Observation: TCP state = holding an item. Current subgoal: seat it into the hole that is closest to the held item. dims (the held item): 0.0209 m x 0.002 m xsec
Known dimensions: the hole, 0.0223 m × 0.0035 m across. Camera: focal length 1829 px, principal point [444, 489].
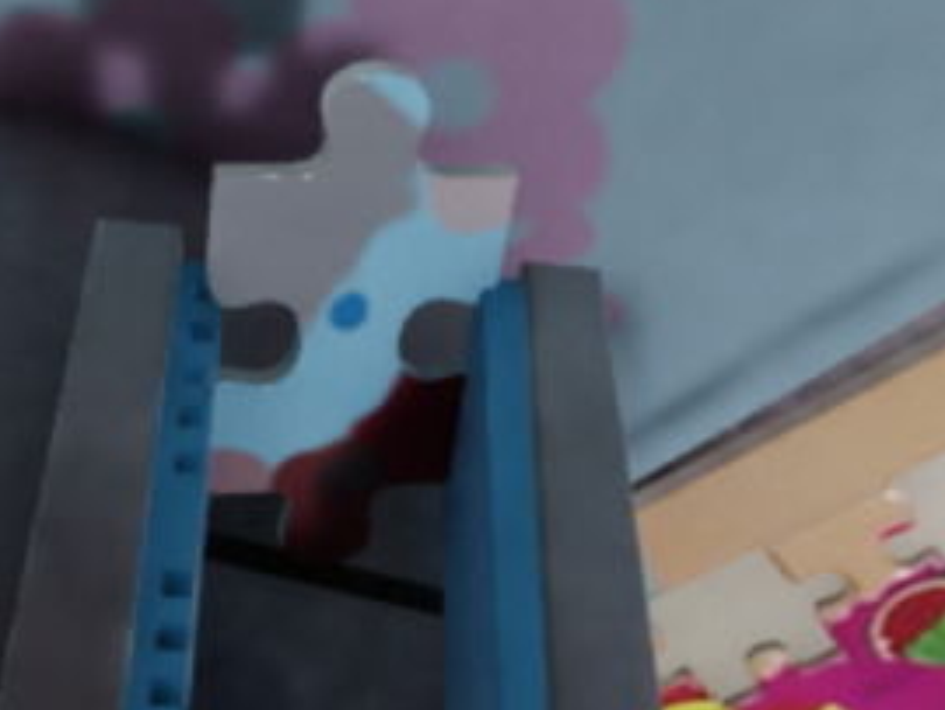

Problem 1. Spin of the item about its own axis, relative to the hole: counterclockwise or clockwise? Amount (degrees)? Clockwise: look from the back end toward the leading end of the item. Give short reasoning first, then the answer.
Across its leading end, its midline runs from [283, 560] to [359, 556]
Matched to the hole, that would run from [282, 555] to [360, 560]
So it's rolled about 10° counterclockwise
So: Counterclockwise, 10°
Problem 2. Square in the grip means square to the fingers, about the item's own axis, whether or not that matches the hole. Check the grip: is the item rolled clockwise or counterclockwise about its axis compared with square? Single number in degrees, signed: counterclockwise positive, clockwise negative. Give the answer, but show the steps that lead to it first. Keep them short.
Across its leading end, its midline runs from [283, 560] to [359, 556]
Square in the fingers, that would run from [282, 555] to [360, 561]
So it's rolled about 12° counterclockwise
So: 12
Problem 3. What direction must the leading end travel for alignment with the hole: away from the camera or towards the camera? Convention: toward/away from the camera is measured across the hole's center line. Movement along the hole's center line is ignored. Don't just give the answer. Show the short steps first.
Leading end at [321, 558], hole at [329, 574]
Gap along the axis ≈ 3.1 mm
Pushed straight in, it lands at [308, 585]
Its miss has a component of 18.2 px towards the camera
Scale that way ≈ 7.92 px/mm
Offset = 18.2 / 7.92 = 2.3 mm
So: Away
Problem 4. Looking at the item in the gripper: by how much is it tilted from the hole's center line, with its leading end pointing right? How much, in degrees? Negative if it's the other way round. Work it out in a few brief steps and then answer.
Leading end at [321, 558]
30 mm back along its center line: [361, 225]
If it were straight, that would be at [461, 253]
The difference has a component of 102.2 px left
At about 14.42 px/mm, that's 102.2 / 14.42 = 7.1 mm
Its back end leans asin(7.1 / 30) = 14° that way, so its leading end points right
So: 14
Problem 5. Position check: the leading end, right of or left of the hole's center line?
Left
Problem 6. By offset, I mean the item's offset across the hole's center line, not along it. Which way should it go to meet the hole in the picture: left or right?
Right
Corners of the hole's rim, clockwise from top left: [197, 527], [455, 592], [458, 620], [195, 556]
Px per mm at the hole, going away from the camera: 7.8
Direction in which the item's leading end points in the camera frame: [-0.13, 0.79, 0.60]
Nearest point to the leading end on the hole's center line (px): [341, 547]
